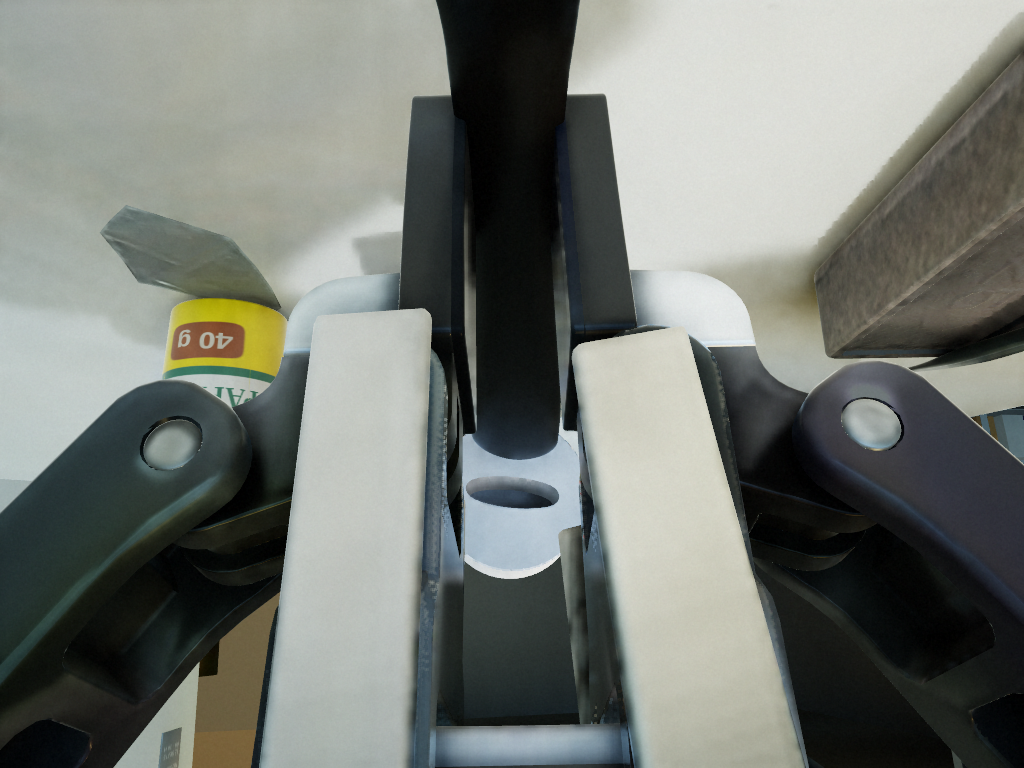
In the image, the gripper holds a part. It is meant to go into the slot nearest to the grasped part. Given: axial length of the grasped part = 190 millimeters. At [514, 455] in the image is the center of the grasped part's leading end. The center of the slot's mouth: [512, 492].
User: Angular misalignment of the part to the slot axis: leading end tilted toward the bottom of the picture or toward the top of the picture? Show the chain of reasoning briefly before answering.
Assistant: Leading end at [514, 455]
50 mm back along its center line: [516, 344]
If it were straight, that would be at [521, 396]
The difference has a component of 53.5 px toward the top of the picture
At about 5.44 px/mm, that's 53.5 / 5.44 = 9.8 mm
Its tail end leans asin(9.8 / 50) = 11° that way, so its leading end points toward the bottom of the picture
Answer: Down
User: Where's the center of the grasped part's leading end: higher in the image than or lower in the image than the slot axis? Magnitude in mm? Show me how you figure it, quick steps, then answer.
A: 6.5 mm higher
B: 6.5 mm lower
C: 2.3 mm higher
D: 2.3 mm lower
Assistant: Leading end at [514, 455], slot at [512, 492]
Gap along the axis ≈ 12.9 mm
Pushed straight in, it lands at [512, 466]
Its miss has a component of 26.1 px toward the top of the picture
Scale that way ≈ 4.02 px/mm
Offset = 26.1 / 4.02 = 6.5 mm
Answer: A
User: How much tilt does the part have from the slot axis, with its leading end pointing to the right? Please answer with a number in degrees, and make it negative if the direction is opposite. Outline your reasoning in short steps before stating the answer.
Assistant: Leading end at [514, 455]
50 mm back along its center line: [516, 344]
If it were straight, that would be at [521, 396]
The difference has a component of 4.6 px to the left
At about 5.71 px/mm, that's 4.6 / 5.71 = 0.8 mm
Its tail end leans asin(0.8 / 50) = 1° that way, so its leading end points to the right
Answer: +1
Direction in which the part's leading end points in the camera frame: [-0.01, 0.47, 0.88]
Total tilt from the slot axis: 11°
